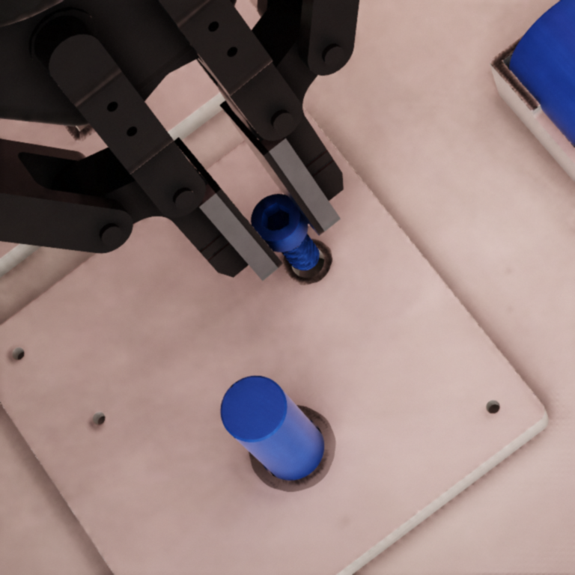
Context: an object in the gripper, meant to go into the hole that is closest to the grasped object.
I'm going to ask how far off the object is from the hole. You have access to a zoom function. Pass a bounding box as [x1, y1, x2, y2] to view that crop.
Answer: [260, 210, 360, 310]
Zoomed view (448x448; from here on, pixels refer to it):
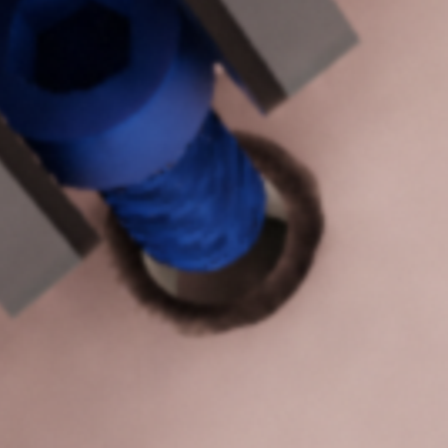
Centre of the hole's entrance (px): (213, 231)
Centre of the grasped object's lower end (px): (198, 208)
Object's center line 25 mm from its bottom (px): (83, 54)
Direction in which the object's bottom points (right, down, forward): [0.26, 0.32, 0.91]
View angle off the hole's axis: 22.6°
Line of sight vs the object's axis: 25.0°

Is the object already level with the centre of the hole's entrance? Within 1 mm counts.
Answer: No
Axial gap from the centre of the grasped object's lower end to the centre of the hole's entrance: 0.3 cm
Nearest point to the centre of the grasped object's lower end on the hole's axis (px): (200, 212)
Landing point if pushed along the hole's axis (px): (211, 227)

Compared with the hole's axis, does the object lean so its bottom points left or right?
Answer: Right

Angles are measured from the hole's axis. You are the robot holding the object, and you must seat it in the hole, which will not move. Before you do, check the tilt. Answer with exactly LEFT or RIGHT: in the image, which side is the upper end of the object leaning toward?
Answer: LEFT

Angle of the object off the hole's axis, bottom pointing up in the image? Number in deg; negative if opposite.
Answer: -1.2
